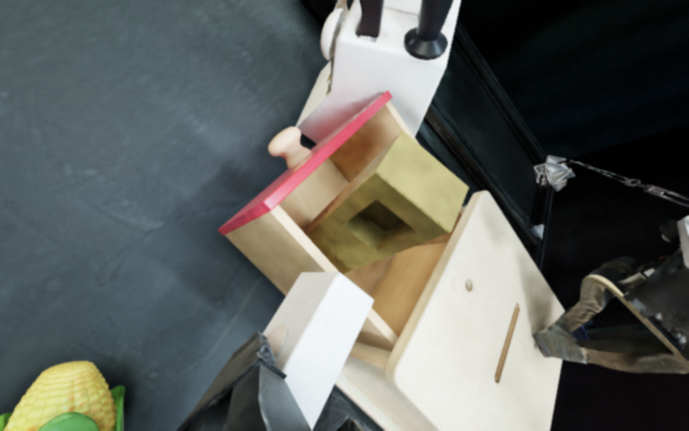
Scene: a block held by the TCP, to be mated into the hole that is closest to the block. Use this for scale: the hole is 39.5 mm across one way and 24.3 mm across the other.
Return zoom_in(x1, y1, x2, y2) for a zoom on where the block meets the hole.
zoom_in(250, 140, 510, 400)
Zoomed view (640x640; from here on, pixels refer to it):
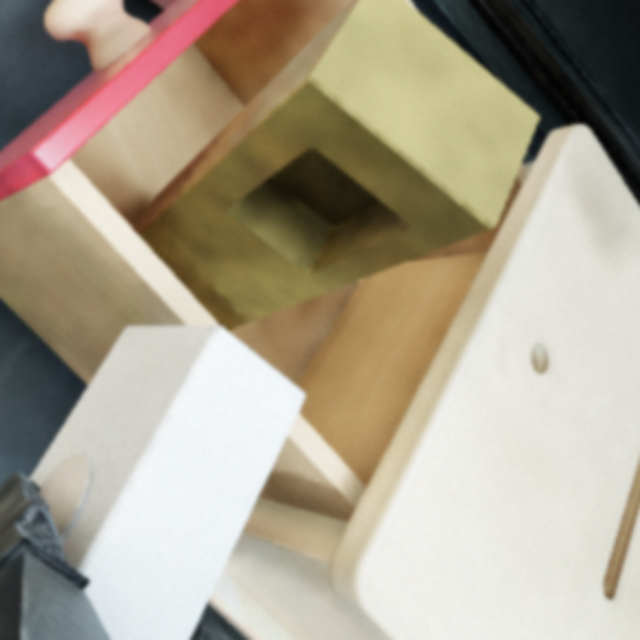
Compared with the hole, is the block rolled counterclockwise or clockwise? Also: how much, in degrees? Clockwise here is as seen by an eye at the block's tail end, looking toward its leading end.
12 degrees clockwise
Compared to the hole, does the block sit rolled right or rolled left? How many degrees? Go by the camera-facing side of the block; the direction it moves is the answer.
12 degrees right
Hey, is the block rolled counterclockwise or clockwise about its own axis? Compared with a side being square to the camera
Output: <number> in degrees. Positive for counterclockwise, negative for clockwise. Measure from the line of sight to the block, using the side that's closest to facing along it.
-27
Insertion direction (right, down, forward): [0.48, -0.73, 0.50]
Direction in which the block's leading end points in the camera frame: [0.47, -0.76, 0.45]
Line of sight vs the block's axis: 75 degrees
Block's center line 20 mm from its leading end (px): (154, 455)
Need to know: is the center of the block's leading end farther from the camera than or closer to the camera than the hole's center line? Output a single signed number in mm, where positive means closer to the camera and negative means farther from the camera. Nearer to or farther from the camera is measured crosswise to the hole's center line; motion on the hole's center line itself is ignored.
-4
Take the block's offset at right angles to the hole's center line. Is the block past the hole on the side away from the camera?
Yes
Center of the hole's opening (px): (309, 218)
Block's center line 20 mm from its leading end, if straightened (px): (152, 453)
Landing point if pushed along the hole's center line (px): (290, 218)
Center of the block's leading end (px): (210, 356)
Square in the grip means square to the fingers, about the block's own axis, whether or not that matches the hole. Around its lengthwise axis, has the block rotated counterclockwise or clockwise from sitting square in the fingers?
Counterclockwise
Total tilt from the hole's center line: 3 degrees
